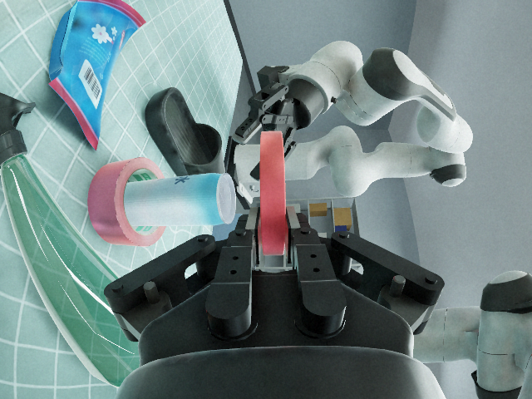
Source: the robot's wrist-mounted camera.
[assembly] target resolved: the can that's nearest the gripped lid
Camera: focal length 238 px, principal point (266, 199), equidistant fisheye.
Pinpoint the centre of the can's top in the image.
(228, 198)
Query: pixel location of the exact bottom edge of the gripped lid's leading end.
(264, 253)
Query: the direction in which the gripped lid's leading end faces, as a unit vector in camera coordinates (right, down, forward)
[-1.00, 0.02, 0.03]
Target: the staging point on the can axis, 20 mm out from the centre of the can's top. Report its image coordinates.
(248, 197)
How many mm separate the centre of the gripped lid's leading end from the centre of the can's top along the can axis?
41 mm
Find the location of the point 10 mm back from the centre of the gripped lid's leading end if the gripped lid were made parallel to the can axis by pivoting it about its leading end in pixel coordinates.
(275, 192)
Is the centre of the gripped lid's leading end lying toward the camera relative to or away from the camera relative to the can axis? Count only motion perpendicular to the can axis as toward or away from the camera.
Toward
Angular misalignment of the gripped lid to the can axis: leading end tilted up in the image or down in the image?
Up
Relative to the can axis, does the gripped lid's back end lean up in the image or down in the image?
Down
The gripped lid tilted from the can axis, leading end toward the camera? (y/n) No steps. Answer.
Yes
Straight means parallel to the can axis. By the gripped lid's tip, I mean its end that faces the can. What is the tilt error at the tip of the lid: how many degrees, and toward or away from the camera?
9° toward the camera
